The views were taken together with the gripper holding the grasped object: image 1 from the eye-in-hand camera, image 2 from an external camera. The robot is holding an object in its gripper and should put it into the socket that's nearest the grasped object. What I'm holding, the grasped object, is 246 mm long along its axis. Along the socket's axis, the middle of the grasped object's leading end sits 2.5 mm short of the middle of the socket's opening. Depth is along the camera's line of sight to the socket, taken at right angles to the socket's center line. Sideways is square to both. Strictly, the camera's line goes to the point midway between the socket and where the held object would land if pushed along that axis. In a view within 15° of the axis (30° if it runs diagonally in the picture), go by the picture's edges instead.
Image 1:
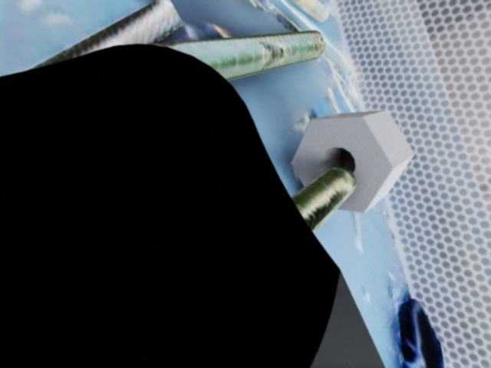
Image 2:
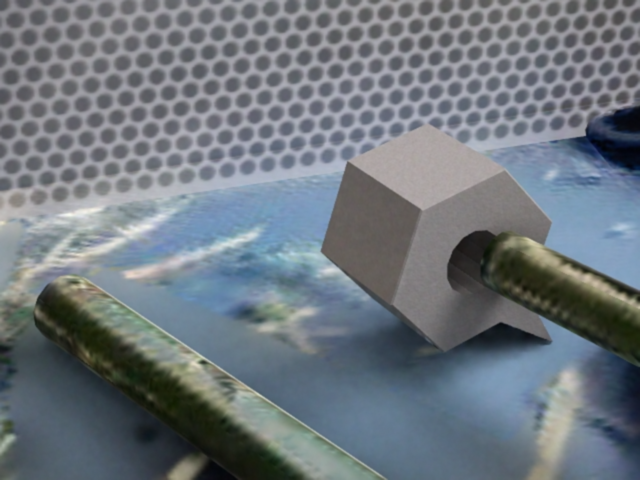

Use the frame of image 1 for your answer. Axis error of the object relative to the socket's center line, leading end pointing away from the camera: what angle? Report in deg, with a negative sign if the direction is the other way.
1
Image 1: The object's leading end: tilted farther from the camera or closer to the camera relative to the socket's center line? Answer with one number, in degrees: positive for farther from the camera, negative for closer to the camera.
1
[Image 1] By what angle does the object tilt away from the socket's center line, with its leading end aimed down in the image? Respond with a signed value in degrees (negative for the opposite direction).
-6
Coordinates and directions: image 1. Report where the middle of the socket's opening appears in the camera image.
[336, 165]
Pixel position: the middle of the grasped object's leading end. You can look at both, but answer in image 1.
[339, 181]
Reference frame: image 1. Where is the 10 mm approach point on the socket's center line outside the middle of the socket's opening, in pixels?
[330, 168]
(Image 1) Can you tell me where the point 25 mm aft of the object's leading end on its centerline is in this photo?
[326, 193]
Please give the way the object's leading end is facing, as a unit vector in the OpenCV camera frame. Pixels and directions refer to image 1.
[0.58, -0.33, 0.75]
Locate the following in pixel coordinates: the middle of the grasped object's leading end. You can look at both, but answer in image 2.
[501, 260]
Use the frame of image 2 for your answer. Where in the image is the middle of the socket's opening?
[474, 262]
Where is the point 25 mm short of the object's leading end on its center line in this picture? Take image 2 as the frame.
[546, 282]
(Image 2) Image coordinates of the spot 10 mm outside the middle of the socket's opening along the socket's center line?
[489, 273]
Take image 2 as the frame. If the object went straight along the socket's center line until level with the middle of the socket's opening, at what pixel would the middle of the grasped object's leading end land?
[497, 258]
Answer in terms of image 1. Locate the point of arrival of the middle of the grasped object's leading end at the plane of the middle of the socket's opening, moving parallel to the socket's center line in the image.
[340, 180]
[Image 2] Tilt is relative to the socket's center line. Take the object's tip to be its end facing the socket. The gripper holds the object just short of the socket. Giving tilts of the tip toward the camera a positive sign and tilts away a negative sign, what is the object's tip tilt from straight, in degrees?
+3°
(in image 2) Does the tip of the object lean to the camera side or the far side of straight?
It leans to the camera side, by 3°.
